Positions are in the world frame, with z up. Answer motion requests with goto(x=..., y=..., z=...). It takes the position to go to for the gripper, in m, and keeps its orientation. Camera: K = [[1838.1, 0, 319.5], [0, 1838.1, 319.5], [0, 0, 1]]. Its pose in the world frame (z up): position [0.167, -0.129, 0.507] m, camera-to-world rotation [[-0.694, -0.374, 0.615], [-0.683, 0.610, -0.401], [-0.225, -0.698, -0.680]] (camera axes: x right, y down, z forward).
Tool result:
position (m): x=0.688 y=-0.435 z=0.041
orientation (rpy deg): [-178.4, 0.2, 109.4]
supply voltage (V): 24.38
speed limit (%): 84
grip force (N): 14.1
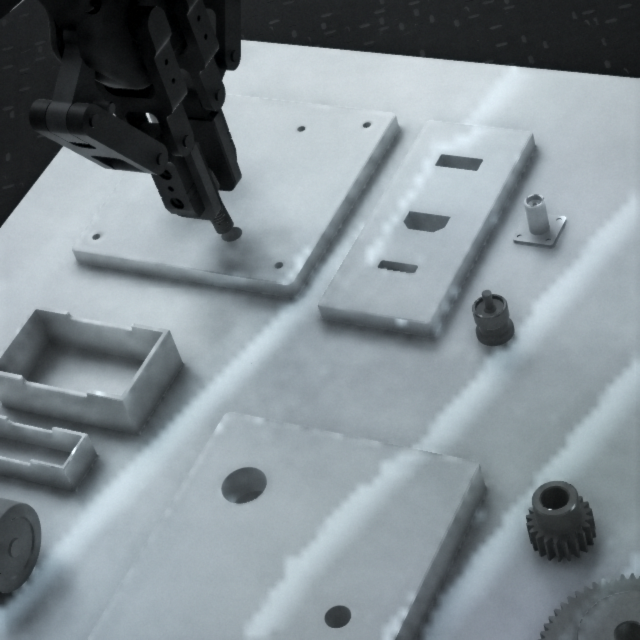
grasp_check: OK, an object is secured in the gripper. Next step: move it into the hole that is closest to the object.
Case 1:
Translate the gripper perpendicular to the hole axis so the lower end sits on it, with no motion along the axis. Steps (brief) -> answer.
Now at x=0.688 y=-0.435 z=0.041
Move by x=-0.002 y=-0.001 z=0.000
x: 0.688 - 0.002 = 0.686
y: -0.435 - 0.001 = -0.436
z: 0.041 + 0.000 = 0.041
Final answer: goto(x=0.686, y=-0.436, z=0.041)
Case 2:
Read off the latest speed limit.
84%
